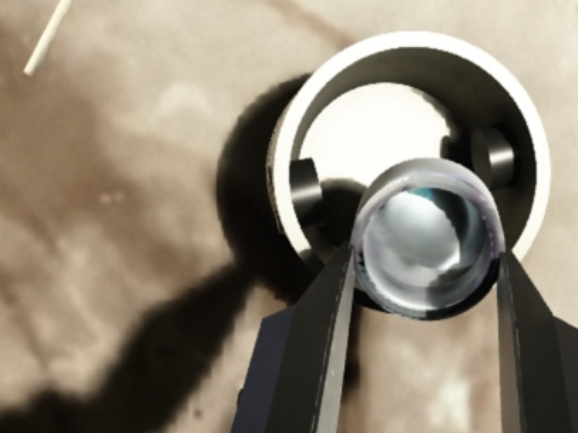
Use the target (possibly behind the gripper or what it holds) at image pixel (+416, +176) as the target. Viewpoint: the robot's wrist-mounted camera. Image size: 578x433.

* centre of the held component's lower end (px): (426, 226)
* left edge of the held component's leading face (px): (355, 222)
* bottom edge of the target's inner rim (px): (416, 302)
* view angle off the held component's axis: 18°
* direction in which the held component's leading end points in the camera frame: [0.05, -0.35, 0.93]
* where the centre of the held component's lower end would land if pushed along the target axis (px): (417, 223)
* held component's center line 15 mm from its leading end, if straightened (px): (443, 231)
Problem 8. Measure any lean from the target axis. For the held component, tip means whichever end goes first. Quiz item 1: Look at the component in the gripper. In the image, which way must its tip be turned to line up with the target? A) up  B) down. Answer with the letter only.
B
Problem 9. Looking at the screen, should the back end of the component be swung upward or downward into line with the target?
upward
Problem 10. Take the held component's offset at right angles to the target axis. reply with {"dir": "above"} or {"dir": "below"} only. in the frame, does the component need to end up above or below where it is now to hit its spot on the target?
{"dir": "above"}
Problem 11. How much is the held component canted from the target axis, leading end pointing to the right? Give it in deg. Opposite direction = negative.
13
